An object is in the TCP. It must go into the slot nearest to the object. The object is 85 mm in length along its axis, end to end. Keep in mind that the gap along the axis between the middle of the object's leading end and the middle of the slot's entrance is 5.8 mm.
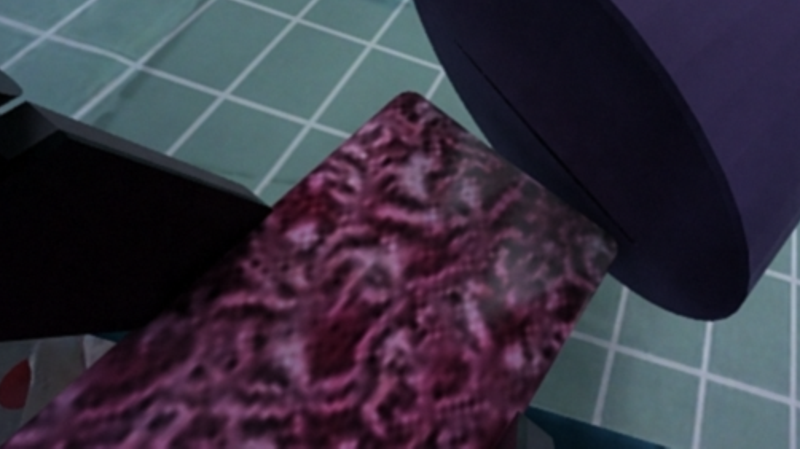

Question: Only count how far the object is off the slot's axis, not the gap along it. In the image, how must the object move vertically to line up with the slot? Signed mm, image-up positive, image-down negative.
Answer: +1 mm

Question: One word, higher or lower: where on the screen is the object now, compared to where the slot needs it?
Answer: lower

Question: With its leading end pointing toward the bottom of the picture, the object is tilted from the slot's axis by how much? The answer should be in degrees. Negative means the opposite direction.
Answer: -13

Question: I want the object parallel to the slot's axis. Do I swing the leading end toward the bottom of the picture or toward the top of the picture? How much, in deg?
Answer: down, 13°

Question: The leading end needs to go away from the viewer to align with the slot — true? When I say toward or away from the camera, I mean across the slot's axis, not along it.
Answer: no

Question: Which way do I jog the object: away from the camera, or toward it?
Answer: toward

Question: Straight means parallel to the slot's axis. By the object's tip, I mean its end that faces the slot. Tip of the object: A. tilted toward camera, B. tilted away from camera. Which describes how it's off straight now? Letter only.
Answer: B

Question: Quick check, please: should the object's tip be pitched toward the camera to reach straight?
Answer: Yes

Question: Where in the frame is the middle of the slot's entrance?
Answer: (538, 137)

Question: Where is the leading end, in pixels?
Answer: (512, 163)

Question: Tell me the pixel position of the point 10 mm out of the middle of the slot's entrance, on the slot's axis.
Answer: (496, 168)

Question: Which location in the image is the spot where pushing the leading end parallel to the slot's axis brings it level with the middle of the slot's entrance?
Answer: (534, 146)

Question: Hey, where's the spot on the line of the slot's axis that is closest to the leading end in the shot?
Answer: (514, 154)
